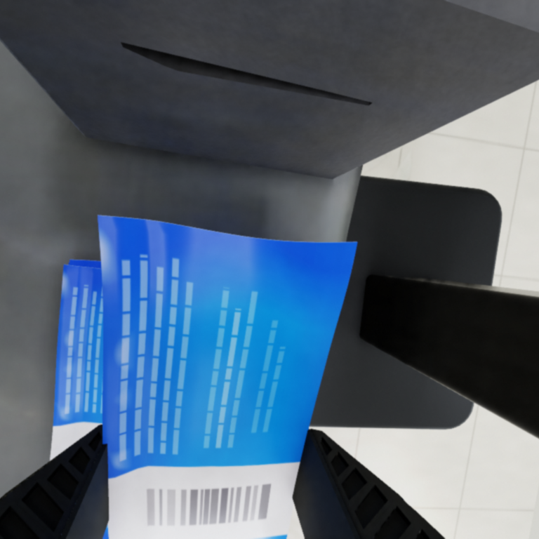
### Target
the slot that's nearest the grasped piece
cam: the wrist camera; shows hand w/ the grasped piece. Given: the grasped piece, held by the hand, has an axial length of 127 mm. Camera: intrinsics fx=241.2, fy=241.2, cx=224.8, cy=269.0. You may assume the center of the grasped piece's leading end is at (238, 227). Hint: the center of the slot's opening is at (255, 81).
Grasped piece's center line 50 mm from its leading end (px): (218, 415)
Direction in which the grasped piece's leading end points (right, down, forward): [0.10, -0.96, -0.25]
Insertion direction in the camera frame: [0.10, -0.99, -0.06]
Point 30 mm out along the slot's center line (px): (241, 214)
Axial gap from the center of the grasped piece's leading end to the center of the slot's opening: 34 mm
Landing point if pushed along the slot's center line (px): (256, 64)
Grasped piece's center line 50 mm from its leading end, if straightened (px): (215, 446)
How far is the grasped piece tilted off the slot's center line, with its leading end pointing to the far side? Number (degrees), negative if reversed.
-11
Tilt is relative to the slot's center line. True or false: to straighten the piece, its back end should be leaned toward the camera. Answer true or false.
true
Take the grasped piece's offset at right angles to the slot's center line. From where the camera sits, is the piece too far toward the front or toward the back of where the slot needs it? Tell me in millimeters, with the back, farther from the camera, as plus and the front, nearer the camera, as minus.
-5 mm
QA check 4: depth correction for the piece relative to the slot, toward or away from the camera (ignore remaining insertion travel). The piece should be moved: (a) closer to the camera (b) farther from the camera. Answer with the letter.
b
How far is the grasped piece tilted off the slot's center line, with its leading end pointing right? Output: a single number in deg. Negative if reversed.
0
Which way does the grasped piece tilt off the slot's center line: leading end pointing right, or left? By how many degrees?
0°
